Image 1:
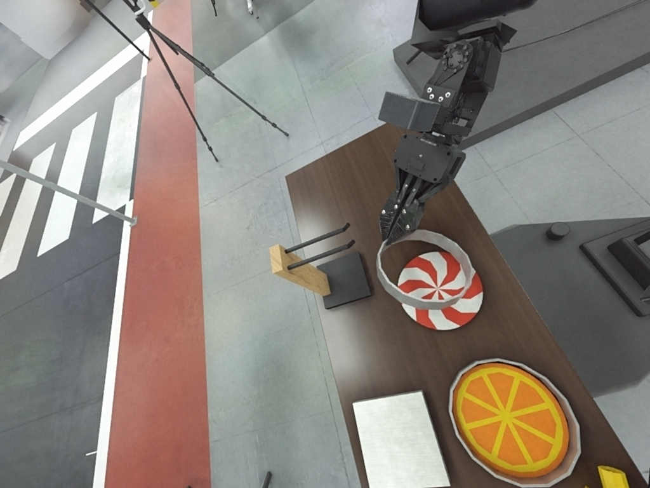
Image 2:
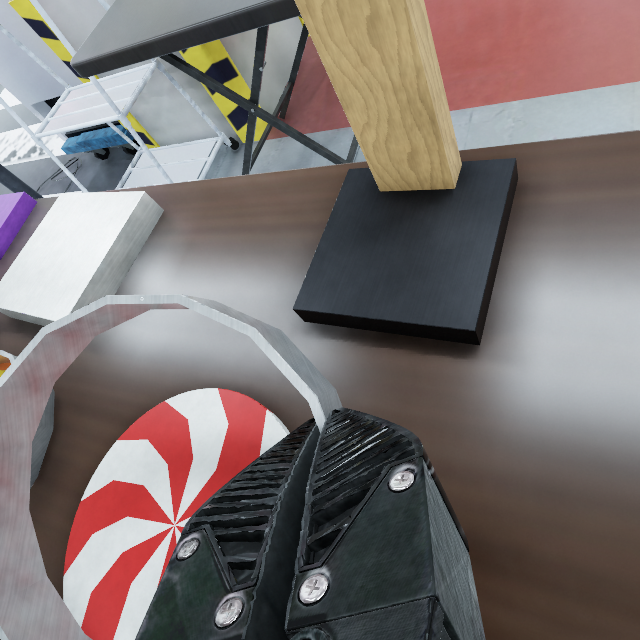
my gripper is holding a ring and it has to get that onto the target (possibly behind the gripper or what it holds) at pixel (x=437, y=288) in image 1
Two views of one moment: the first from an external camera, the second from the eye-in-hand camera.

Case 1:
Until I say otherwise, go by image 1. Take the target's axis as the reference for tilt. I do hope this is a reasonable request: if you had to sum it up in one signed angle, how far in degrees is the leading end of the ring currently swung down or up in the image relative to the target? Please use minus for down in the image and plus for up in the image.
-20°
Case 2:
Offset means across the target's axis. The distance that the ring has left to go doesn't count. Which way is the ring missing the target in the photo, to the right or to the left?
It's missing it to the left.
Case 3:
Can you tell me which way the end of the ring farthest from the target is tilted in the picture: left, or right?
Right
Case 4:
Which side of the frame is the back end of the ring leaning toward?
Right
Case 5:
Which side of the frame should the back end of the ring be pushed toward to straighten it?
Left
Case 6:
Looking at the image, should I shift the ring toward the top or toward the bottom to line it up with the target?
Shift it toward the bottom of the image.
